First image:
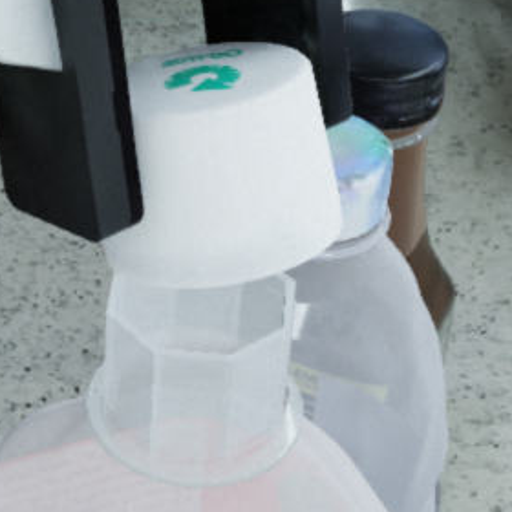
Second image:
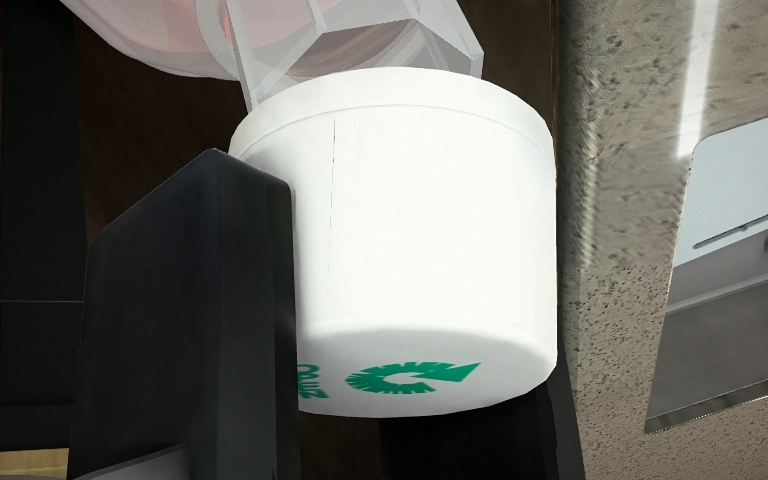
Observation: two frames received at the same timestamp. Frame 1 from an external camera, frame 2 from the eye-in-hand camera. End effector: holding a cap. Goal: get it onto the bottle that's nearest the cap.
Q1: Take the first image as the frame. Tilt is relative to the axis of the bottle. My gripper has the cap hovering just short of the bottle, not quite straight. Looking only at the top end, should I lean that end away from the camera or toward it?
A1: Toward the camera.
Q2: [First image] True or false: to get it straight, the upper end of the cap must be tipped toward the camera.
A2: True
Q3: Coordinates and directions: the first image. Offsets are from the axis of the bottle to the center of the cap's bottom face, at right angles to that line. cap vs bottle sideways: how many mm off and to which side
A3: 2.3 mm, right
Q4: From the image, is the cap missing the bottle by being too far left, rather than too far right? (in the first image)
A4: No
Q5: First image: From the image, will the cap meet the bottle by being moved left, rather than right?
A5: Yes
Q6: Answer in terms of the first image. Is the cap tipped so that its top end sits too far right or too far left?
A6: left
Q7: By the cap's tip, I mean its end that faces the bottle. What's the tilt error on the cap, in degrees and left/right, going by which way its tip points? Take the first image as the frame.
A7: 13° right
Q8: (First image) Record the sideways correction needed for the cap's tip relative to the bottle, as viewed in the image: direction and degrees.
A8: Left, 13°
